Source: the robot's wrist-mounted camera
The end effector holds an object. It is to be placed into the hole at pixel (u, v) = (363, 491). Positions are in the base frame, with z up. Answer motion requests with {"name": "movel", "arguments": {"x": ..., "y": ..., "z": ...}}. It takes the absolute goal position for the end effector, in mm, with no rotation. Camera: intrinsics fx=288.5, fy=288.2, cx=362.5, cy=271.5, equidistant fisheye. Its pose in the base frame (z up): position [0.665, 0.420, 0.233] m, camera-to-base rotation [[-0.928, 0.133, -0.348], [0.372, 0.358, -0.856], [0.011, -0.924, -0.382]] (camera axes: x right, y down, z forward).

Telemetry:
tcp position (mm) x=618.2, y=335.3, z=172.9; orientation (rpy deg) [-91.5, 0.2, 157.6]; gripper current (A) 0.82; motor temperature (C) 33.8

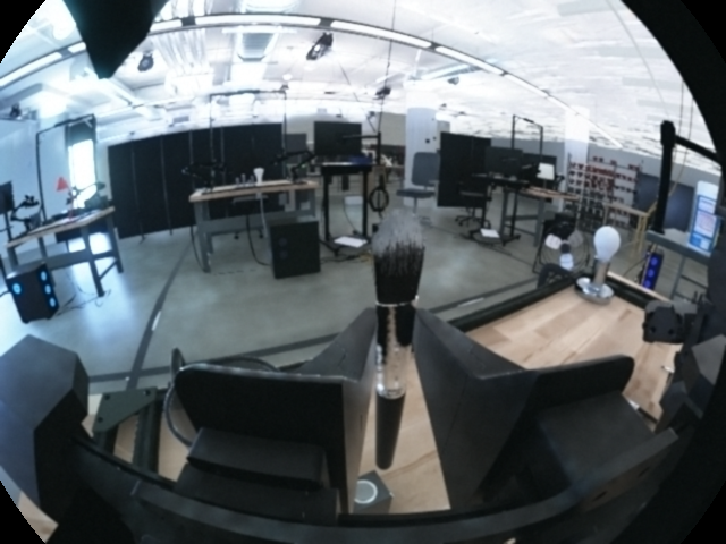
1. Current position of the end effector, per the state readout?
x=618.2, y=335.3, z=172.9

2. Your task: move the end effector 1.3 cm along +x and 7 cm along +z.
{"name": "movel", "arguments": {"x": 631.2, "y": 335.3, "z": 242.9}}

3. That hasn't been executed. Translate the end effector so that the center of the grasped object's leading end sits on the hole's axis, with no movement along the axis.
{"name": "movel", "arguments": {"x": 634.4, "y": 342.3, "z": 172.9}}
